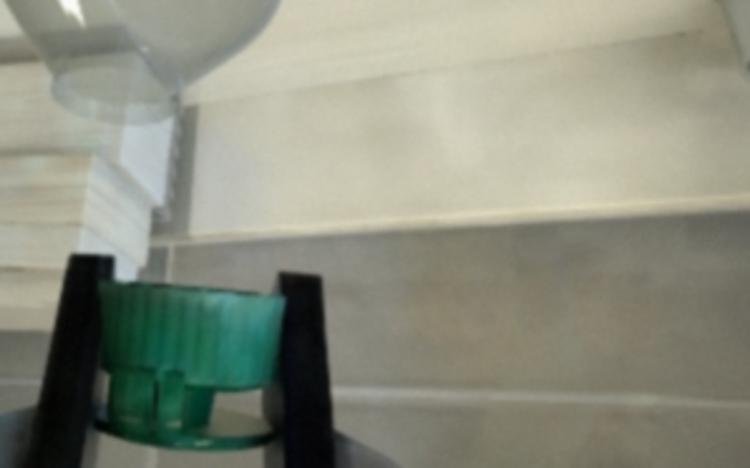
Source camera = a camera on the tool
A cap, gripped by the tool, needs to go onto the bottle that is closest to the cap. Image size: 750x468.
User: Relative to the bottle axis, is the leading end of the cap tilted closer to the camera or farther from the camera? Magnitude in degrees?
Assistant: 14° closer
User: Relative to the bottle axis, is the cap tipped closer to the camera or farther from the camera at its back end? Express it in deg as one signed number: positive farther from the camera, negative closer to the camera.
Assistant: 14
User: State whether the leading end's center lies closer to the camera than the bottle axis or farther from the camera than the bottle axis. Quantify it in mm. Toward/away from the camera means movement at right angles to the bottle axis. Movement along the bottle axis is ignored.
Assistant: 1.1 mm closer
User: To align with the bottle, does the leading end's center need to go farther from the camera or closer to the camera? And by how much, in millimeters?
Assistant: 1.1 mm farther
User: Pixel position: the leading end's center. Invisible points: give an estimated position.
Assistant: [191, 287]
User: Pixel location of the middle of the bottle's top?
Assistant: [118, 77]
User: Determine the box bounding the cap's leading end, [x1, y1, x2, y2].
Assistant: [97, 279, 286, 296]
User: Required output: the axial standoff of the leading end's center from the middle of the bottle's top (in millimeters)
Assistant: 36.1
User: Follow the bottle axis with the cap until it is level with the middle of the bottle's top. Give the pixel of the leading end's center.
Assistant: [206, 83]
